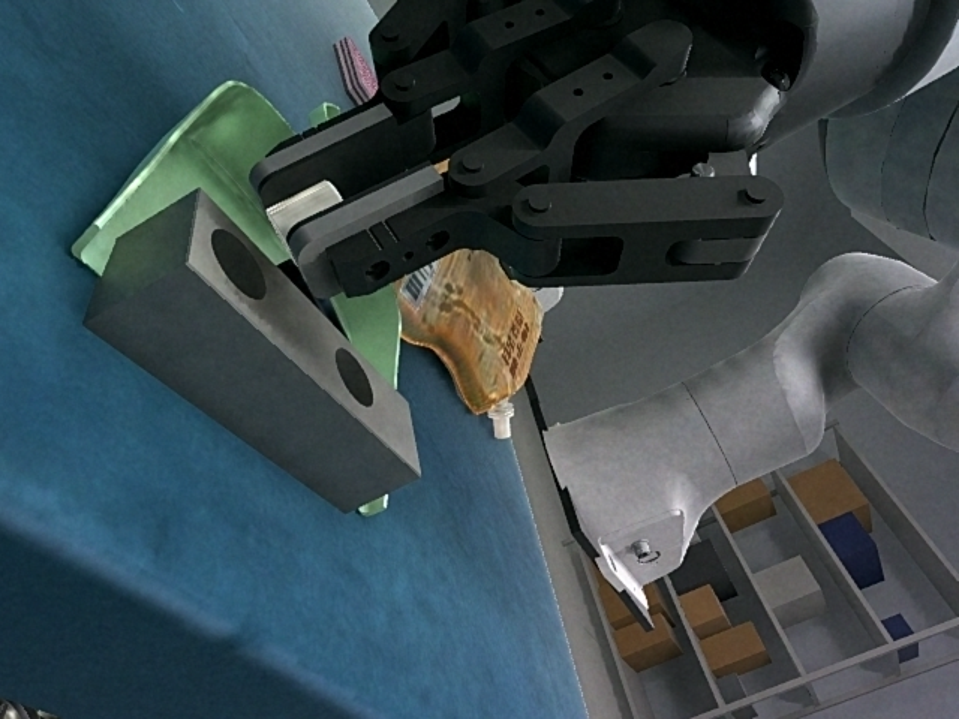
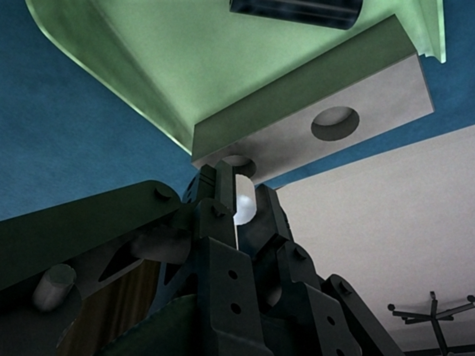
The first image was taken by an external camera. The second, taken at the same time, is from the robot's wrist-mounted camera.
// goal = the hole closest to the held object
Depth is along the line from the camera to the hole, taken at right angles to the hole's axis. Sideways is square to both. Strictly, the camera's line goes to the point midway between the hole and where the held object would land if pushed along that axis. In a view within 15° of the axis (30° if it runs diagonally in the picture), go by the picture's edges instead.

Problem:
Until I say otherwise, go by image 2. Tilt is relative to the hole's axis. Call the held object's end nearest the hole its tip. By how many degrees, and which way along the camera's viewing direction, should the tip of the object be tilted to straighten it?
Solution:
23° toward the camera

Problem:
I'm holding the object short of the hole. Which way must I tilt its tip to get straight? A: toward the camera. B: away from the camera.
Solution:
A

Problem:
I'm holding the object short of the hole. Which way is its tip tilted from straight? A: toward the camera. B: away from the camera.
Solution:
B
